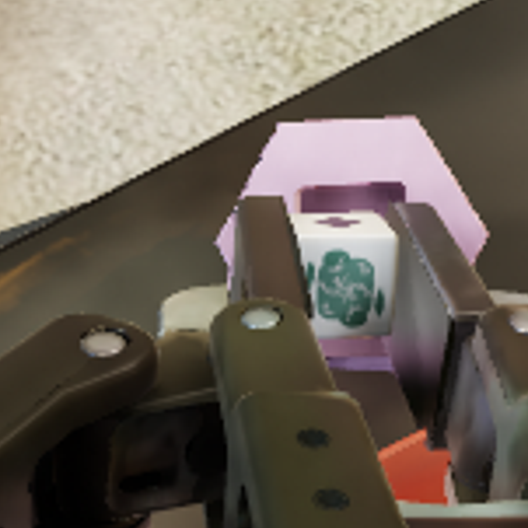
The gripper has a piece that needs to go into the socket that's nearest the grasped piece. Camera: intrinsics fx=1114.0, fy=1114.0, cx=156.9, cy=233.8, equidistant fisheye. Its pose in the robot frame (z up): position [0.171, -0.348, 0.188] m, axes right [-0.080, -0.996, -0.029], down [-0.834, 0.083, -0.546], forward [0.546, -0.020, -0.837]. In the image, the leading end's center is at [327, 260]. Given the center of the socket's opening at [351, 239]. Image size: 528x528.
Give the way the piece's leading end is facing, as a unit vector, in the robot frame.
[0.73, -0.04, -0.68]

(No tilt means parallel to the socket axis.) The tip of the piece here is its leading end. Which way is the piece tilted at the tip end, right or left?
Left

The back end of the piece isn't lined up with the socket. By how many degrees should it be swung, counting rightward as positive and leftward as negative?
-12°

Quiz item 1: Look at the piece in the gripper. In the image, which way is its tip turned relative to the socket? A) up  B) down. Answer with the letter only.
A

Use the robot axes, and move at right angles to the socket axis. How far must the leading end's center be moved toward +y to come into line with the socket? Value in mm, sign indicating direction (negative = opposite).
-4

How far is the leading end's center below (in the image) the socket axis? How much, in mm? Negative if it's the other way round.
3

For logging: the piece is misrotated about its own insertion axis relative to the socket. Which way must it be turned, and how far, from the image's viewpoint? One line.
counterclockwise 4 degrees

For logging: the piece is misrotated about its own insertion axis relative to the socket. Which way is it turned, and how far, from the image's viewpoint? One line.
clockwise 4 degrees
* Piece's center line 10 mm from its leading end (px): [336, 278]
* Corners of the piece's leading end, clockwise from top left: [279, 210], [378, 210], [373, 309], [276, 310]
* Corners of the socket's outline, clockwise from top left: [294, 184], [404, 180], [408, 294], [297, 297]
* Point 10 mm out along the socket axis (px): [348, 241]
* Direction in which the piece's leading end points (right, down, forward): [0.00, -0.24, 0.97]
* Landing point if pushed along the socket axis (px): [328, 259]
